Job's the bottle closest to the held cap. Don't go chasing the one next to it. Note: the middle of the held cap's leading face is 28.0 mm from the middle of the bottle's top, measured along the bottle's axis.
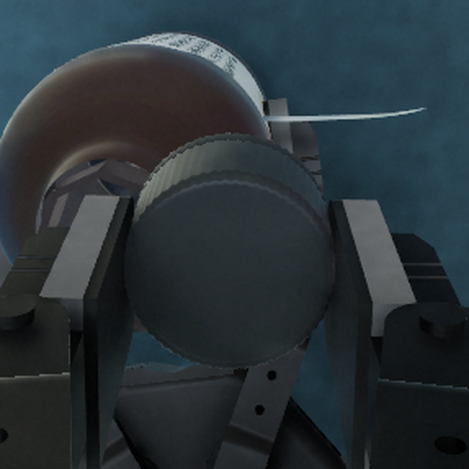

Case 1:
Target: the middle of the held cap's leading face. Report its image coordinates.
[231, 225]

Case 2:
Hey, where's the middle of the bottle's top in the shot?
[103, 237]

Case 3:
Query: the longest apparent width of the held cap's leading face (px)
194

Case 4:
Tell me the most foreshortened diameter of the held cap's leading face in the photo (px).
181

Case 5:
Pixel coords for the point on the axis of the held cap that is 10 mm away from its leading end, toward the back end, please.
[230, 250]

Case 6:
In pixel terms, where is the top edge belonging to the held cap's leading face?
[231, 131]

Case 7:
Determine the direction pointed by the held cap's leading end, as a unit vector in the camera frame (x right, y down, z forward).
[0.01, -0.24, 0.97]

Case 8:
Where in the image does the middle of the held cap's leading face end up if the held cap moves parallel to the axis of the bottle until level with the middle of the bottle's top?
[234, 193]

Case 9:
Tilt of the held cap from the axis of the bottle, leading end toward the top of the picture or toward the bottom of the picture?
Up

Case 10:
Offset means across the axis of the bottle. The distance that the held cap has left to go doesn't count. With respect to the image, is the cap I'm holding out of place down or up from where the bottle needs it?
up
